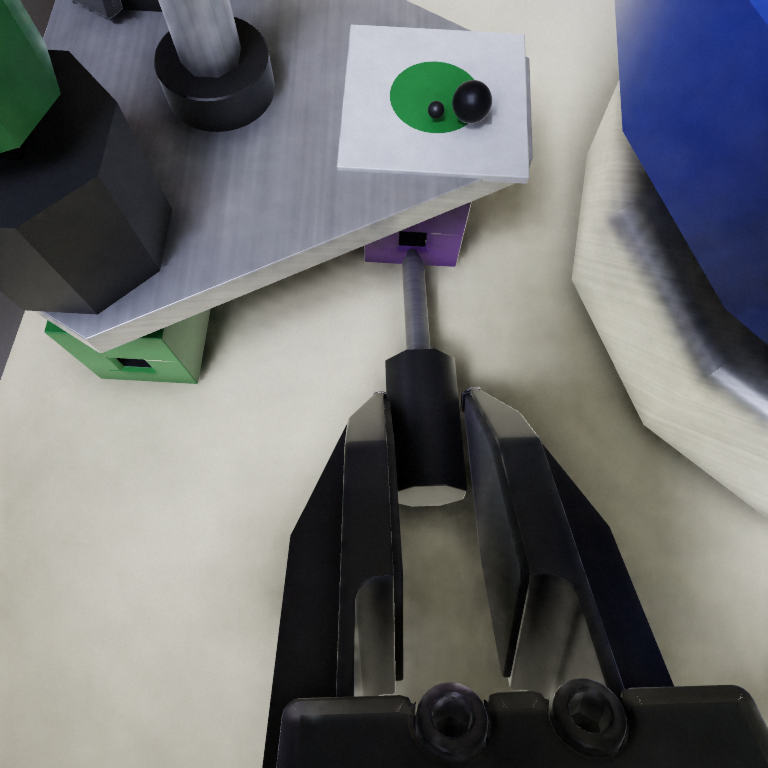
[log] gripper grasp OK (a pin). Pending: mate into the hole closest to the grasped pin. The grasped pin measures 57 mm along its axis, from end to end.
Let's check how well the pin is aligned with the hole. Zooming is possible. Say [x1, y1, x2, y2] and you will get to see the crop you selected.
[320, 210, 500, 390]
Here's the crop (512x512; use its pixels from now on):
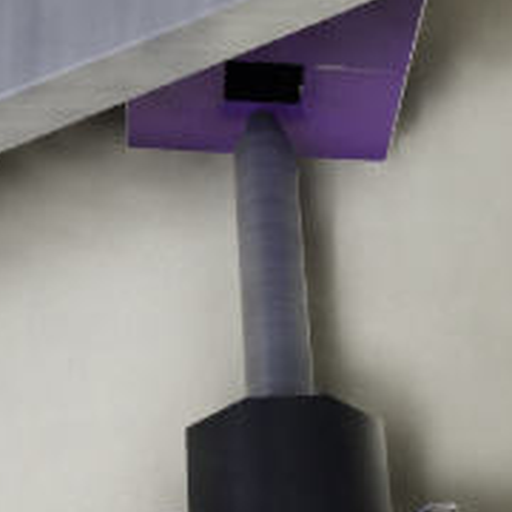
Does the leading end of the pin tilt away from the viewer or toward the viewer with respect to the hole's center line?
away
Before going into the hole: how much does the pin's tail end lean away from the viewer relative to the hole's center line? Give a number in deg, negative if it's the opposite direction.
-6
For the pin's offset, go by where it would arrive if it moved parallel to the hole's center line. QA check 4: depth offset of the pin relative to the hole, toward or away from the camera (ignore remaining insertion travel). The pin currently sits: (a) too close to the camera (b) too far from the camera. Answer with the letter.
b
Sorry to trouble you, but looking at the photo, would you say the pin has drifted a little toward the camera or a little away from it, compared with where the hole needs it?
away
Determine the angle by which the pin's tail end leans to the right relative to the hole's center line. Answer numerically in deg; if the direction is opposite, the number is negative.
5
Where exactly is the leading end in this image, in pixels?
(261, 114)
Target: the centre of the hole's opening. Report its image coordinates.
(263, 88)
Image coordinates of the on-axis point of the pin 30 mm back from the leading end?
(283, 449)
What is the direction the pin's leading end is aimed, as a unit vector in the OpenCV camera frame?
[-0.03, -0.90, 0.44]
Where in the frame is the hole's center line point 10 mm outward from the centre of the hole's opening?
(257, 199)
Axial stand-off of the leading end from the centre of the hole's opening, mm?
1.4 mm
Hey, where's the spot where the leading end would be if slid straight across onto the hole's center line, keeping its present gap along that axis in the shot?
(262, 103)
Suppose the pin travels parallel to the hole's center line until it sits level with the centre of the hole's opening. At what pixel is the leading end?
(262, 99)
